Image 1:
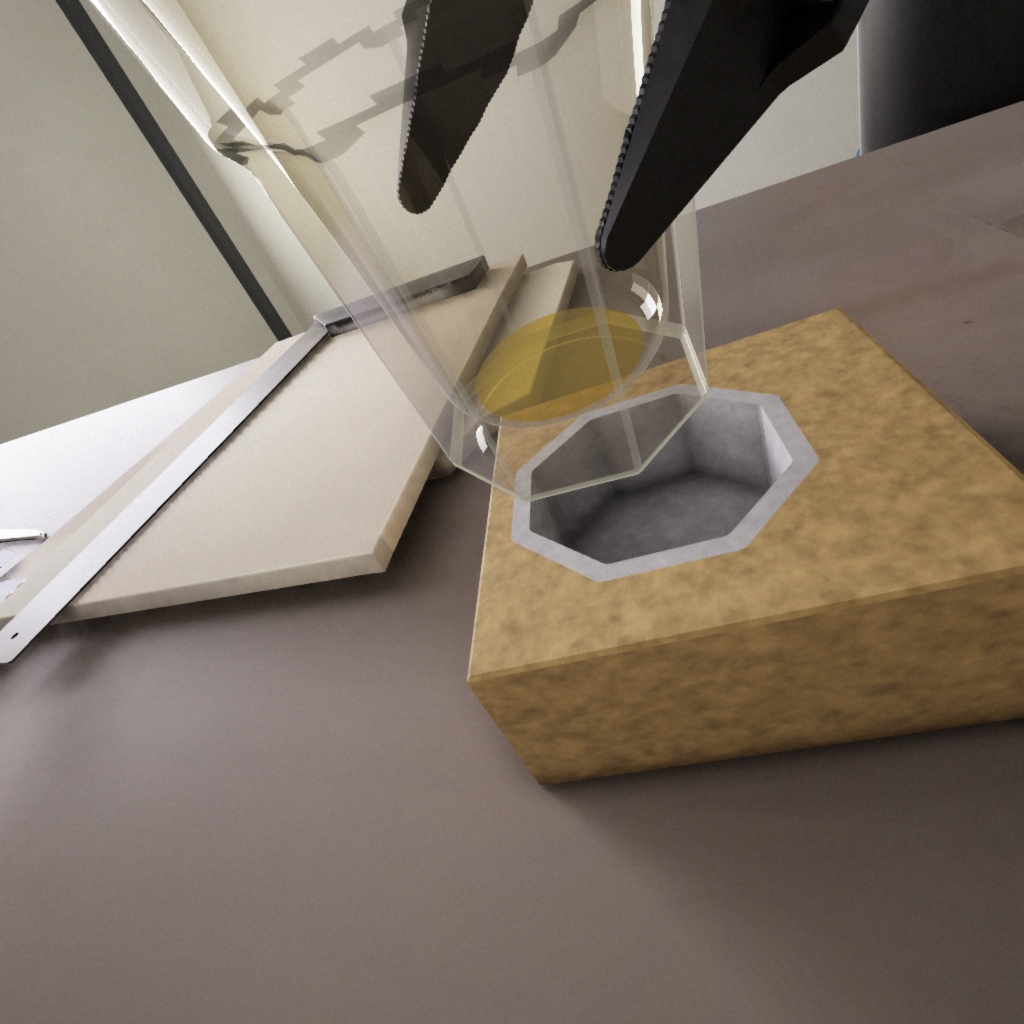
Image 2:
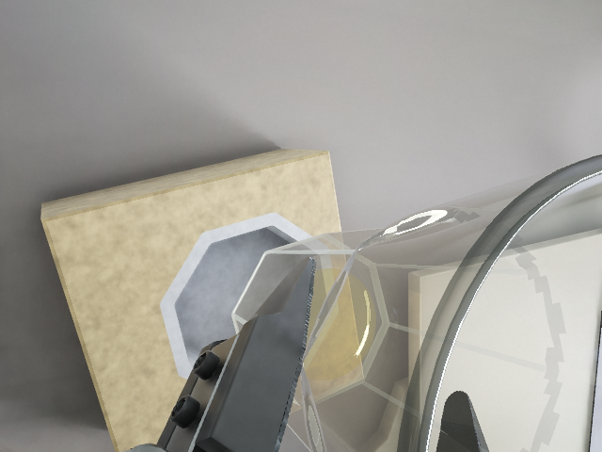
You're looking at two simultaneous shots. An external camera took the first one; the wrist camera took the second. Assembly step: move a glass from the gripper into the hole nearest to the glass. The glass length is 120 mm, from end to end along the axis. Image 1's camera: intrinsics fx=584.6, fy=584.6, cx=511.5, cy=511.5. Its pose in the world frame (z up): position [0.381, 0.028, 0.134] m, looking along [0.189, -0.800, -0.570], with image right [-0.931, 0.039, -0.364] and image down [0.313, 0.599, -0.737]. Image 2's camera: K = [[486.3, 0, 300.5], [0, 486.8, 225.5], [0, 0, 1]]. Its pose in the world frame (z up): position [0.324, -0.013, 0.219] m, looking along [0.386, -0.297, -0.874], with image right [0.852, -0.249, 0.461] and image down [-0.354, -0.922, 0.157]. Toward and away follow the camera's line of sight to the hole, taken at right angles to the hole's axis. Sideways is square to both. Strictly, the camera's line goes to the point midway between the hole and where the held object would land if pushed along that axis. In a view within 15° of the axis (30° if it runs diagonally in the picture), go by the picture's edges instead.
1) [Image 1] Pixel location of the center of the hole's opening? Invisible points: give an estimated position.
[646, 466]

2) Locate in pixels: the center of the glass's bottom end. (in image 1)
[571, 401]

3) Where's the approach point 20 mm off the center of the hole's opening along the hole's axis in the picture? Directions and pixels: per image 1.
[626, 400]

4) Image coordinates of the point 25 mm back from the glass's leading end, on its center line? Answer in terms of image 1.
[539, 312]

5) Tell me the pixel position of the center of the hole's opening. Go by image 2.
[257, 307]

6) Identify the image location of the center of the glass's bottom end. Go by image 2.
[313, 318]

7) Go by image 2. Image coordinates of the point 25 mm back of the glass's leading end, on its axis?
[345, 330]

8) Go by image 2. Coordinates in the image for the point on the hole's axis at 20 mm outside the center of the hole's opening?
[278, 324]

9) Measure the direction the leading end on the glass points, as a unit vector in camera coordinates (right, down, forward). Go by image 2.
[-0.40, 0.01, 0.92]

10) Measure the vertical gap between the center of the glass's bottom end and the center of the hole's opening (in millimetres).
24

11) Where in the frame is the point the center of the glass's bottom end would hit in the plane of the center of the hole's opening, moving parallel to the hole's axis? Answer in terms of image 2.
[285, 300]

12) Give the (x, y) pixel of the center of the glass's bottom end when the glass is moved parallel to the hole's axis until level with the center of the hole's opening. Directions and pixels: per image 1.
[598, 477]

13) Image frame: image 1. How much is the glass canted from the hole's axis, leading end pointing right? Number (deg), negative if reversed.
-1

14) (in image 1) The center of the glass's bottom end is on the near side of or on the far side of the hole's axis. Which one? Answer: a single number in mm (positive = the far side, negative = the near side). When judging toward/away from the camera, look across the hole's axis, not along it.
2

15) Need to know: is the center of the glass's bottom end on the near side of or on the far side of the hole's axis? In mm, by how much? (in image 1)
2 mm to the far side

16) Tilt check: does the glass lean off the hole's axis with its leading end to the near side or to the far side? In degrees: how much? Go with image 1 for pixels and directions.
11° to the far side
